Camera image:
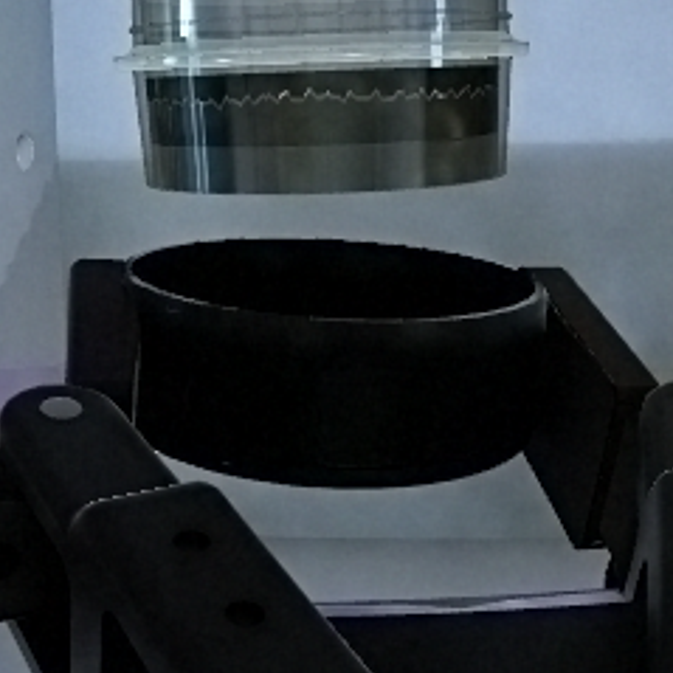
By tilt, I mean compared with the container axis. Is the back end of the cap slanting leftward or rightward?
It slants leftward.

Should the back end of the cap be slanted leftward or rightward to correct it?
It should be slanted rightward.

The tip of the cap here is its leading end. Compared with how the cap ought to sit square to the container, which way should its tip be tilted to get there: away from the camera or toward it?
Away from the camera

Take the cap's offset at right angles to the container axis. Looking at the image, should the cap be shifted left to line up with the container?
Yes

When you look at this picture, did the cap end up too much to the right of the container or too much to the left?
right
